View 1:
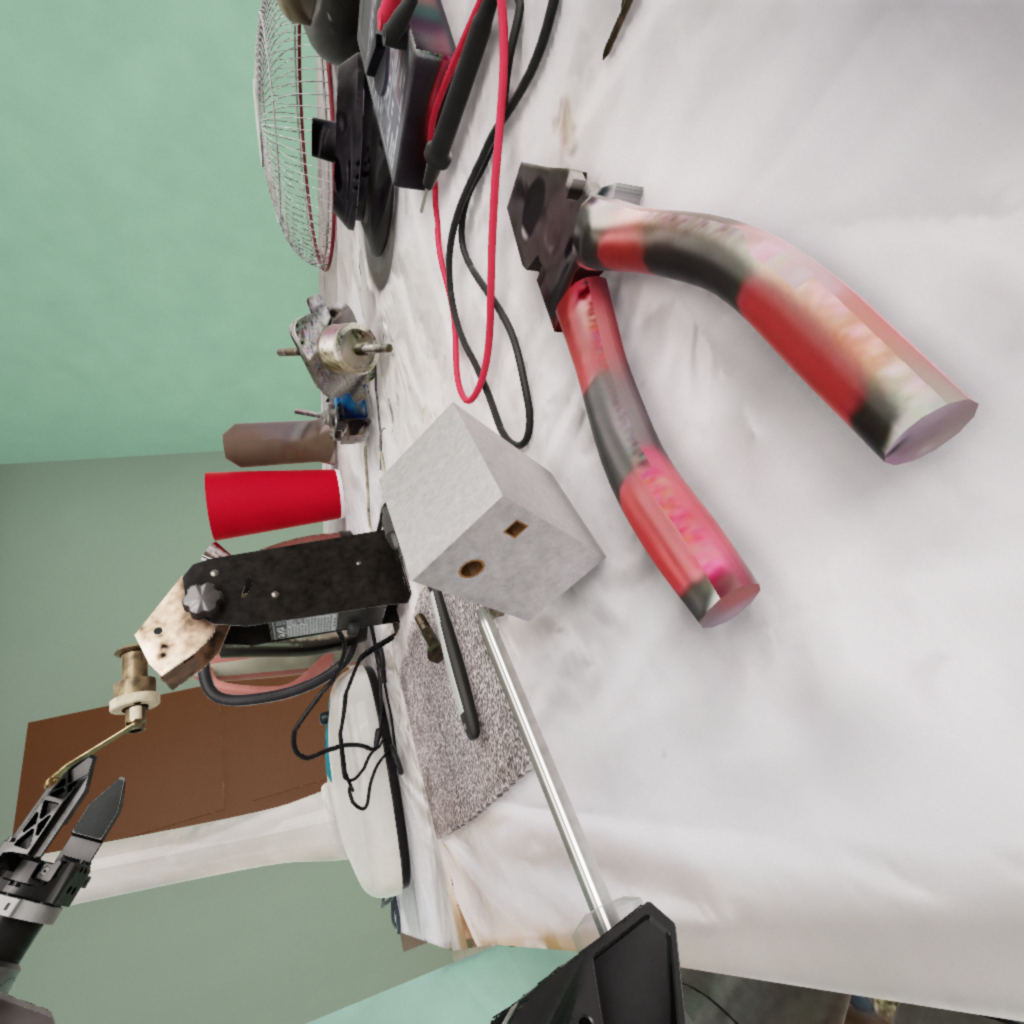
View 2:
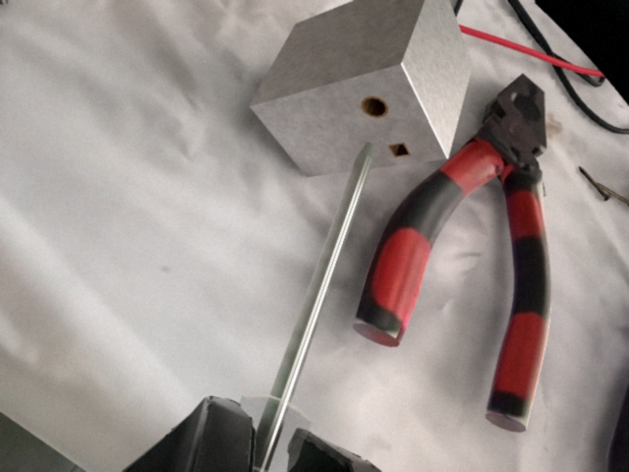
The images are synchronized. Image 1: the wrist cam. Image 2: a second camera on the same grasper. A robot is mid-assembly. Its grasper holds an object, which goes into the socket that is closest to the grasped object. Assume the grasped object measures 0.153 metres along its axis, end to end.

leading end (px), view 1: [480, 610]
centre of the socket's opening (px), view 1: [471, 568]
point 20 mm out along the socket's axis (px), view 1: [493, 619]
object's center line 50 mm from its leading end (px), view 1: [550, 781]
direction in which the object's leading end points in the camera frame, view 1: [-0.36, -0.66, 0.66]
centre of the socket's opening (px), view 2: [374, 107]
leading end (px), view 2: [369, 145]
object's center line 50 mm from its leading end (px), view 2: [315, 297]
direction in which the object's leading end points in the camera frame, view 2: [0.31, -0.83, 0.46]
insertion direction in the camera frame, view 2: [0.33, -0.83, 0.46]
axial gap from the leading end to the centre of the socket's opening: 17.3 mm
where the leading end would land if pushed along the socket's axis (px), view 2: [384, 104]
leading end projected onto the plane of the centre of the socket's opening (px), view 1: [462, 566]
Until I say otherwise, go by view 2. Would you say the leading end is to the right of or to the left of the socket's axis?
right
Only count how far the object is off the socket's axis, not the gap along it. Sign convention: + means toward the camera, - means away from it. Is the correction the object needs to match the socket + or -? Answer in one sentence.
The correction is -.
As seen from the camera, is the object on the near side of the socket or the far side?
near
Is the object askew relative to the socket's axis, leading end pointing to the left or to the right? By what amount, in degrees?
left, 1°
